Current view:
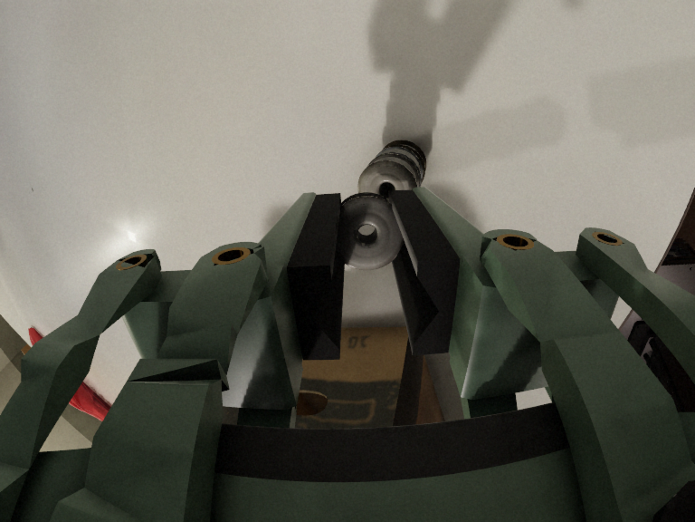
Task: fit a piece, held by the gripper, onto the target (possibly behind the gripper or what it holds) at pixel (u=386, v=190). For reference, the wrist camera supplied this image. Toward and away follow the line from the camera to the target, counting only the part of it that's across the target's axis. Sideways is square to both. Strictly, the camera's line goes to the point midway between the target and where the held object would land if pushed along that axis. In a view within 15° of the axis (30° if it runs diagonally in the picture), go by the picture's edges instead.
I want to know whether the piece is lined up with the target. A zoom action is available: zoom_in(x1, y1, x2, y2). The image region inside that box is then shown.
zoom_in(290, 160, 450, 320)
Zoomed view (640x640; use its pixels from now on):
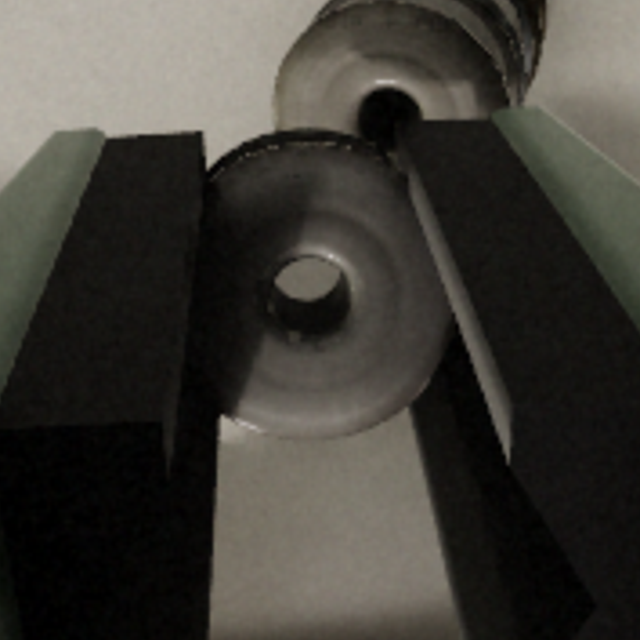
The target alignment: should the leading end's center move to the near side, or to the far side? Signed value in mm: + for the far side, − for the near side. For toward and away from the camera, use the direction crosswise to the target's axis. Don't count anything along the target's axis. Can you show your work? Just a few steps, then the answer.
Leading end at (306, 264), target at (388, 121)
Gap along the axis ≈ 18.4 mm
Pushed straight on, it lands at (350, 175)
Its miss has a component of 65.9 px to the far side
Scale that way ≈ 10.02 px/mm
Offset = 65.9 / 10.02 = 6.6 mm
So: -6.6
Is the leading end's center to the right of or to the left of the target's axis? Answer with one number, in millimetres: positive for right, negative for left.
-0.9
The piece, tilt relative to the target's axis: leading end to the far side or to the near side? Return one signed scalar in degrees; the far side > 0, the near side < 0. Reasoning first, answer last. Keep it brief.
Leading end at (306, 264)
10 mm back along its center line: (310, 292)
If it were straight, that would be at (275, 324)
The difference has a component of 39.5 px to the near side
At about 11.69 px/mm, that's 39.5 / 11.69 = 3.4 mm
Its back end leans asin(3.4 / 10) = 20° that way, so its leading end points to the far side
So: +20
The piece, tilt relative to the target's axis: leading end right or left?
Left
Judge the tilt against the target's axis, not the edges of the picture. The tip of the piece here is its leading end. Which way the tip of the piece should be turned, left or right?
It should be turned to the right.
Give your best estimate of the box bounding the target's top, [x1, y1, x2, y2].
[270, 1, 510, 232]
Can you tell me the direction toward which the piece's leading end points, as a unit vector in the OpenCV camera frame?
[0.03, -0.31, 0.95]
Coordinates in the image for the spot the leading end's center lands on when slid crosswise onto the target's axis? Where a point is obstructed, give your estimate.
(348, 203)
